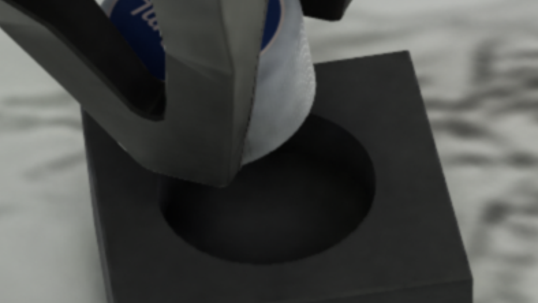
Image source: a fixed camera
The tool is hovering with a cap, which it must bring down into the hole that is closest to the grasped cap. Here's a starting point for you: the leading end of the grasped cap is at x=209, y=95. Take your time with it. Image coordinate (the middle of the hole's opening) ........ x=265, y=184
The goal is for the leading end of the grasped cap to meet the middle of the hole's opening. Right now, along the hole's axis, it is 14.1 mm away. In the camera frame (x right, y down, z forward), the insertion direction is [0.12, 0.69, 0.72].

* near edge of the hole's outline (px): x=272, y=264
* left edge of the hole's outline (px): x=156, y=192
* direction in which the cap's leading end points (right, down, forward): [0.20, 0.66, 0.73]
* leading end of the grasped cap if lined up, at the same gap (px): x=261, y=115
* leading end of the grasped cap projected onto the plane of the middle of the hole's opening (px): x=214, y=164
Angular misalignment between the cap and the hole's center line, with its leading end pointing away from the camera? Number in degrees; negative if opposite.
1
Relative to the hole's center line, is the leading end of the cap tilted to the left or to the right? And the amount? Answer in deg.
right, 5°
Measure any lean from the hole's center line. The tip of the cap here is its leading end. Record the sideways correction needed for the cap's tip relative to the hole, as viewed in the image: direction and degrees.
Left, 5°
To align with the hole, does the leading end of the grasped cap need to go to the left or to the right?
right
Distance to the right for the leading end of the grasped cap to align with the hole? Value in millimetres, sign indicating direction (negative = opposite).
7.2
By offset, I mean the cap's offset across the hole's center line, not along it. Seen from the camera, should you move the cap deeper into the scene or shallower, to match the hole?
Shallower
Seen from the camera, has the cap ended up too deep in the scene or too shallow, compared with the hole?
Too deep
